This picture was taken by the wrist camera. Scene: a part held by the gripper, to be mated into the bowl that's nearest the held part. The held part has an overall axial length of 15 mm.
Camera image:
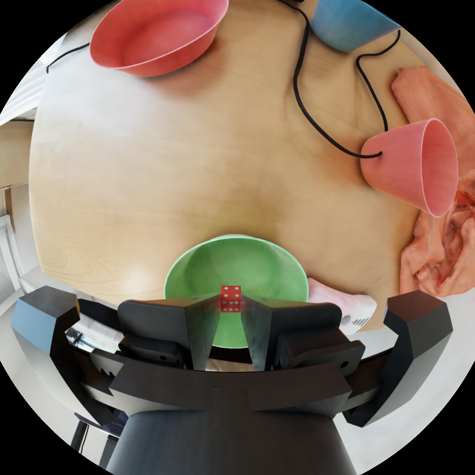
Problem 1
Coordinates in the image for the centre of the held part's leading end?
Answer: (230, 292)
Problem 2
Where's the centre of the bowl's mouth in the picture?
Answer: (236, 305)
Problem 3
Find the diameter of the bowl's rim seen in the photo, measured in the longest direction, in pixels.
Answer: 142 px
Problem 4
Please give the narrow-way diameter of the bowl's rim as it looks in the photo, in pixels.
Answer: 109 px
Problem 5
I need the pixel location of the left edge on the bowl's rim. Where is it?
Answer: (166, 304)
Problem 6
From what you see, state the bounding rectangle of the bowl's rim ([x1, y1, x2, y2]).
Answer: [165, 237, 307, 347]
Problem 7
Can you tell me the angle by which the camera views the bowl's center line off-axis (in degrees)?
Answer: 42°
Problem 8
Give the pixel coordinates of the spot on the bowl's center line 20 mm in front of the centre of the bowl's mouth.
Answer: (237, 323)
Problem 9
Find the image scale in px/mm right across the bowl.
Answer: 1.2
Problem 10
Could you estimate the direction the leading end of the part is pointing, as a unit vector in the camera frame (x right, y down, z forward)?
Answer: [-0.02, -0.44, 0.90]
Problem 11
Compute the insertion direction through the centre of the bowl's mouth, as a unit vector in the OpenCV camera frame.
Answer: [-0.03, -0.35, 0.93]
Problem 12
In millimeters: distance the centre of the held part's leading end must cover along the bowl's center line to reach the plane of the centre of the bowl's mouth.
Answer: 2 mm
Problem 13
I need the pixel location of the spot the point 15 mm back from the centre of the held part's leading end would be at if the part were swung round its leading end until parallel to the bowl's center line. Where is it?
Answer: (230, 305)
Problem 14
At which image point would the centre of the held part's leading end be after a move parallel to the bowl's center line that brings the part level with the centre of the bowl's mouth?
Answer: (230, 290)
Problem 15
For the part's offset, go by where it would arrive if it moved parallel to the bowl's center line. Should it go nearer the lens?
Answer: No
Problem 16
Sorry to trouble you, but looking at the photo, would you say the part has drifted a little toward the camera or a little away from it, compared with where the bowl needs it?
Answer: toward
